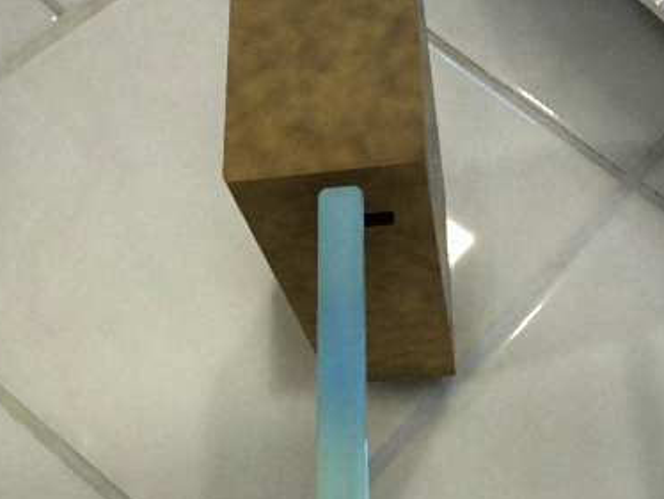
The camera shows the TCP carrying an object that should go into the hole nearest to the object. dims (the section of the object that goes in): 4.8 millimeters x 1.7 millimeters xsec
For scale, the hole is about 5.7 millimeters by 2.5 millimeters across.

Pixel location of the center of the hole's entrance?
[370, 220]
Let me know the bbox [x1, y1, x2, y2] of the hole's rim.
[346, 211, 394, 228]
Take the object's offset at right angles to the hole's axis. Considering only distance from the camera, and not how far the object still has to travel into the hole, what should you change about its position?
Move it farther from the camera
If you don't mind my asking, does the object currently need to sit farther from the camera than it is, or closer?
farther
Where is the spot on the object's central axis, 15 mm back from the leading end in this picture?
[341, 314]
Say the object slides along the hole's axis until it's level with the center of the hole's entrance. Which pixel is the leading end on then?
[340, 176]
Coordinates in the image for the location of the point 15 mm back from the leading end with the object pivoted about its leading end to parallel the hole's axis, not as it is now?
[342, 315]
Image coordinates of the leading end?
[340, 190]
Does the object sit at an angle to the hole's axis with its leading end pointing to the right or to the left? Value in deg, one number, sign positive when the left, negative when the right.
-1
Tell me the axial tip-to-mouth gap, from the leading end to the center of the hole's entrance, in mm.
1.9
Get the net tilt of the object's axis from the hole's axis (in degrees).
1
